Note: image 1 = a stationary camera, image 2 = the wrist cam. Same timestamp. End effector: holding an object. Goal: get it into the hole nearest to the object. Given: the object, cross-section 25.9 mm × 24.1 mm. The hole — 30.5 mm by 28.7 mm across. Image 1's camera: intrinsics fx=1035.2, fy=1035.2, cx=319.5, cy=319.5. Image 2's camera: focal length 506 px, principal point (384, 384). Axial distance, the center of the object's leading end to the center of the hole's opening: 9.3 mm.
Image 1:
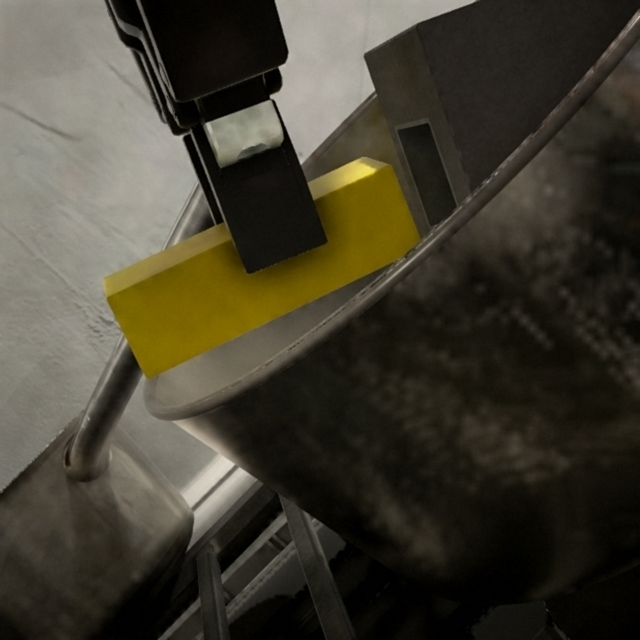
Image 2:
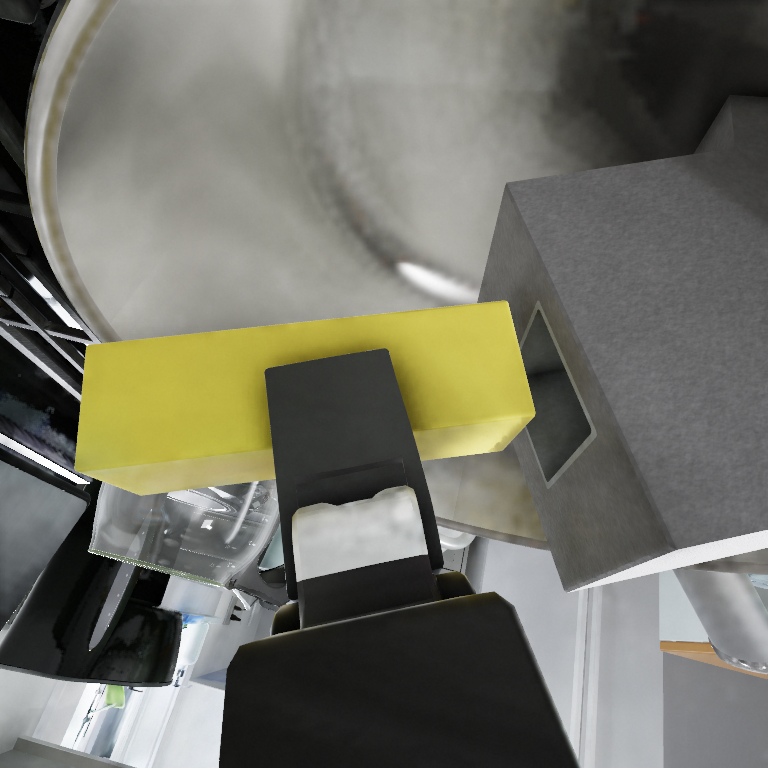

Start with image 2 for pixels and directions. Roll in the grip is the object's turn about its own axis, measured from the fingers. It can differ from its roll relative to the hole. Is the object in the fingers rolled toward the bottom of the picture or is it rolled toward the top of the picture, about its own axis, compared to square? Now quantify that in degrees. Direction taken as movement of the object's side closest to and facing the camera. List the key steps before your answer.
Across its leading end, its midline runs from (494, 329) to (518, 435)
Square in the fingers, that would run from (492, 332) to (520, 433)
So it's rolled about 7° toward the bottom of the picture
Final answer: 7° down
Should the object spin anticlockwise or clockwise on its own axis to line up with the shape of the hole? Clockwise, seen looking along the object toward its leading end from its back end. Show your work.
Across its leading end, its midline runs from (494, 329) to (518, 435)
Matched to the hole, that would run from (492, 333) to (520, 433)
So it's rolled about 7° clockwise
Final answer: Anticlockwise
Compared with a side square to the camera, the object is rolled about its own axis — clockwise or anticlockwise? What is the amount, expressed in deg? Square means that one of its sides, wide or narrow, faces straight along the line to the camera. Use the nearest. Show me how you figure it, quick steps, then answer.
Across its leading end, its midline runs from (494, 329) to (518, 435)
Square to the camera, that would run from (499, 323) to (512, 437)
So it's rolled about 20° anticlockwise
Final answer: 20° anticlockwise
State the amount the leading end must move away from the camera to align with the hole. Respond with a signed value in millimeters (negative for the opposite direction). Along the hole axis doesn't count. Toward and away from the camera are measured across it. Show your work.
Image 2: leading end at (505, 380), hole at (543, 400)
Image 1: leading end at (393, 200), hole at (429, 178)
Let g be the gap along the axis, d the offset away from image 2's camera, and s the offset downward in image 2
s ≈ -5.7 mm
In image 2 it looks 6.4 mm out along the axis: 0.93 g + 0.37 d + 0.01 s = 6.4
In image 1 it looks 11.1 mm out along the axis: 0.96 g - 0.24 d - 0.14 s = 11.1
Solving: g = 9.3 mm, d = -5.8 mm
Final answer: 5.8
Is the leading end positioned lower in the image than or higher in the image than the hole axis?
Higher
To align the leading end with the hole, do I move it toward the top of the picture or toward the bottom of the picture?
Down
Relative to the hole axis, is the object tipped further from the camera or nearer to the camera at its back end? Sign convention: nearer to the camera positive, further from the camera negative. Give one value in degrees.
-1
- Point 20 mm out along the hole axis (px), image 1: (360, 204)
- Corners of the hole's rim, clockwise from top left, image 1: (396, 130), (428, 122), (465, 230), (430, 226)
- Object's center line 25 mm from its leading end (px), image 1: (311, 239)
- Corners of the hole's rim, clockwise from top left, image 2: (538, 307), (592, 431), (547, 483), (508, 378)
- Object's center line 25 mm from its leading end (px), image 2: (387, 394)
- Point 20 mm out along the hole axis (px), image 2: (455, 417)
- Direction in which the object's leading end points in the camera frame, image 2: [0.99, -0.11, 0.06]
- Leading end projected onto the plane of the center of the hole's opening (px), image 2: (548, 372)
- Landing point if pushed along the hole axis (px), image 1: (424, 188)
